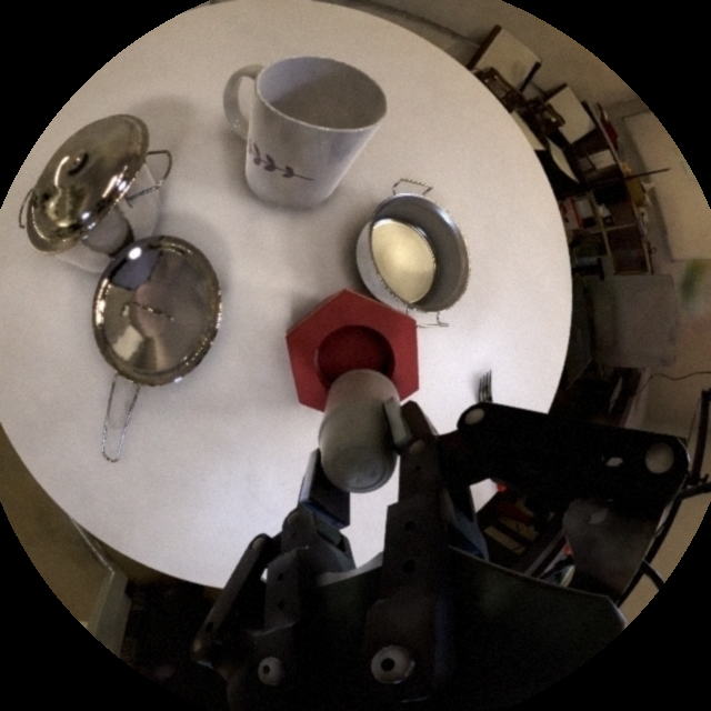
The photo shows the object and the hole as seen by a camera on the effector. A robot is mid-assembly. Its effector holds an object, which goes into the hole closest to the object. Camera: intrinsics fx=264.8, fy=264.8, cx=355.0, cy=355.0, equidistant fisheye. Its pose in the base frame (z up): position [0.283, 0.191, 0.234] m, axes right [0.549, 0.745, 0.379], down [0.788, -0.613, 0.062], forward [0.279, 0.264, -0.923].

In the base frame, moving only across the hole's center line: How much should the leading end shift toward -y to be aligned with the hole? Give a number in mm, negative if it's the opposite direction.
-8.2
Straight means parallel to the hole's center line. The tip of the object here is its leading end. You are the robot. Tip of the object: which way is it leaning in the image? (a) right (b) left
a
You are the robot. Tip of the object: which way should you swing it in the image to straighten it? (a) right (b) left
b
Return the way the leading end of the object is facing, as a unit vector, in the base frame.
[0.17, 0.40, -0.90]
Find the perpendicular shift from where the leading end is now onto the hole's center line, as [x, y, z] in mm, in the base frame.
[-22.5, 8.2, 3.9]
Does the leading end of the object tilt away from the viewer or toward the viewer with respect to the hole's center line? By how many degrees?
9.4° away
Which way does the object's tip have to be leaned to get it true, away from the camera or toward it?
Toward
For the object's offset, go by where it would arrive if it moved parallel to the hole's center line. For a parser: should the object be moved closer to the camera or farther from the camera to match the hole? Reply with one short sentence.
It should be moved closer to the camera.
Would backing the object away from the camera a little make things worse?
Yes
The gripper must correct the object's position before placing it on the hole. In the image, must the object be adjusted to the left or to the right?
To the left
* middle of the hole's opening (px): (355, 364)
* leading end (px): (363, 403)
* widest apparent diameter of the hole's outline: 80 px
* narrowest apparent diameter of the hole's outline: 75 px
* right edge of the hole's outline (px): (395, 361)
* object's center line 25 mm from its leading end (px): (361, 419)
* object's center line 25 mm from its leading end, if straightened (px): (365, 426)
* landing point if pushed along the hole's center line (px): (362, 399)
